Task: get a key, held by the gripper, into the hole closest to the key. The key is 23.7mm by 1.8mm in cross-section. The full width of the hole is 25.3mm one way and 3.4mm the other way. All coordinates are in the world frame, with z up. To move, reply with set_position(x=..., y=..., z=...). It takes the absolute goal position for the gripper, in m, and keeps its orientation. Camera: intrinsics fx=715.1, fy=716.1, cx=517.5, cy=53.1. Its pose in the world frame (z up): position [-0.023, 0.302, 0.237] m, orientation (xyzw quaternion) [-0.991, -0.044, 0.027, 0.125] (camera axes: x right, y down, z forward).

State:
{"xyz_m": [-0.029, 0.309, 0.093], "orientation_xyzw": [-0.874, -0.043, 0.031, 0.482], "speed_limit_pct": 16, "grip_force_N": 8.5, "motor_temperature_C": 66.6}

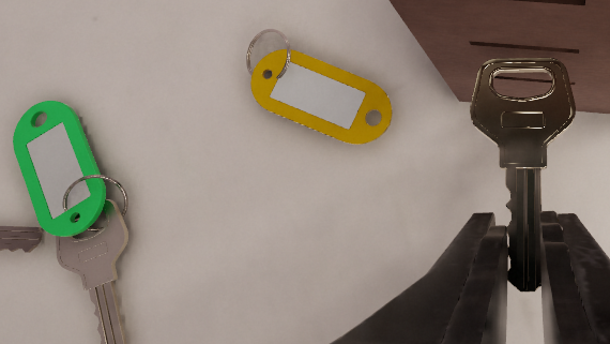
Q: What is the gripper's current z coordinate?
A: 0.093 m
